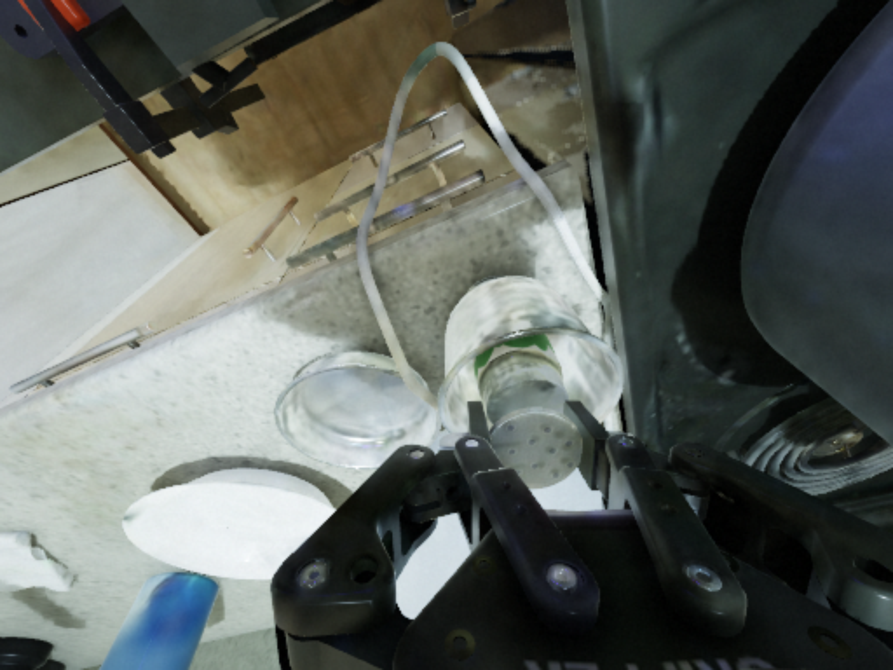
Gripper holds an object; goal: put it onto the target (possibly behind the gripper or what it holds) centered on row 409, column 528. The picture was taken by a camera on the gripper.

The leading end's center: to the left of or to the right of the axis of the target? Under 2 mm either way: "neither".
Left
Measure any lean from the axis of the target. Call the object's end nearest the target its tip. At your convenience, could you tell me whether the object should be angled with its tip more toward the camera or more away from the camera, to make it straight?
Toward
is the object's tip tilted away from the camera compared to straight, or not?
yes
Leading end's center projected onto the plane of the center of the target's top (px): (516,393)
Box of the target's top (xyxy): [487, 380, 569, 434]
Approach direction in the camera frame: [-0.06, -0.62, 0.78]
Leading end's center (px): (531,445)
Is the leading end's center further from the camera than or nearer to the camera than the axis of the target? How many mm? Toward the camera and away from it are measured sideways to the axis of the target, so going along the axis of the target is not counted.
13.2 mm nearer
